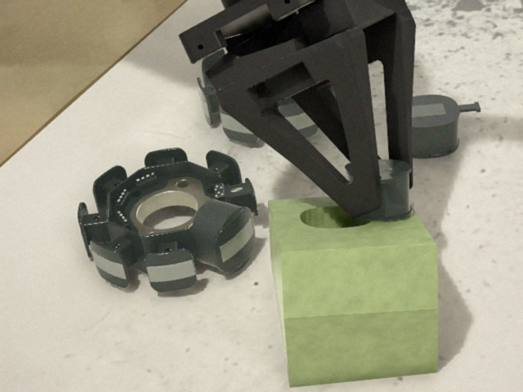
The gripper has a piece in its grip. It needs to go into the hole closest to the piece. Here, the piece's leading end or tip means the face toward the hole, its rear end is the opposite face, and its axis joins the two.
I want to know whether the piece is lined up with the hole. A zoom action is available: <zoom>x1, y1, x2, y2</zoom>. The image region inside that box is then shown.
<zoom>240, 80, 520, 360</zoom>
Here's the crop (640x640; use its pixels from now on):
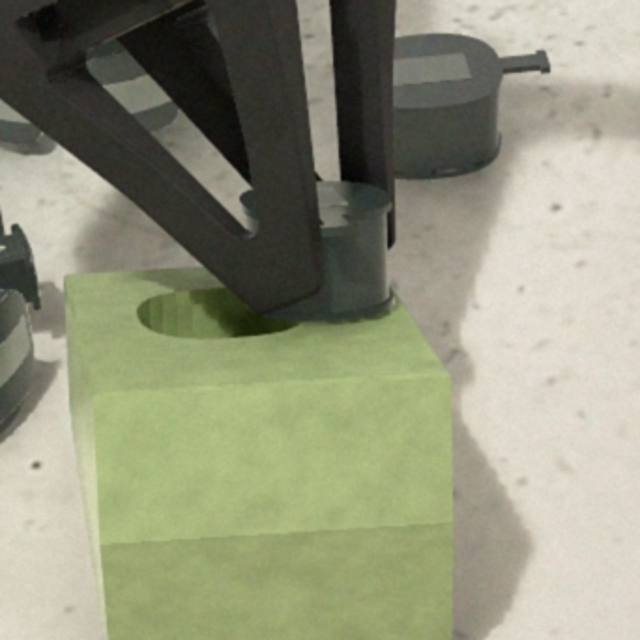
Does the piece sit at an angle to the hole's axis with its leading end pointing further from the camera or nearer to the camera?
Nearer
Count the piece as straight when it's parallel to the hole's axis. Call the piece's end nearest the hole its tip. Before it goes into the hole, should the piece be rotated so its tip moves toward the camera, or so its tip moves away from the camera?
It should be rotated so its tip moves away from the camera.
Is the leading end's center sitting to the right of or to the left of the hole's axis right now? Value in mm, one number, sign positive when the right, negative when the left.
+18.7
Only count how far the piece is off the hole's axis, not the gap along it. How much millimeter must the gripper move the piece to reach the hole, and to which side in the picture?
18.7 mm to the left
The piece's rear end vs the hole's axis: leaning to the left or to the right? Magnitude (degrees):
0°
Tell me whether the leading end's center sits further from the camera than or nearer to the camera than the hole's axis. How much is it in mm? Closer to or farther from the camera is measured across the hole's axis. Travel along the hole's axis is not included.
Further, 4.8 mm
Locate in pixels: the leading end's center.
(318, 300)
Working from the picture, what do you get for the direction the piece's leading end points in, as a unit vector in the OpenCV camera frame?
[0.05, 0.97, 0.22]
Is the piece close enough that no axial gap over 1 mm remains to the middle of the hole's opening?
Yes
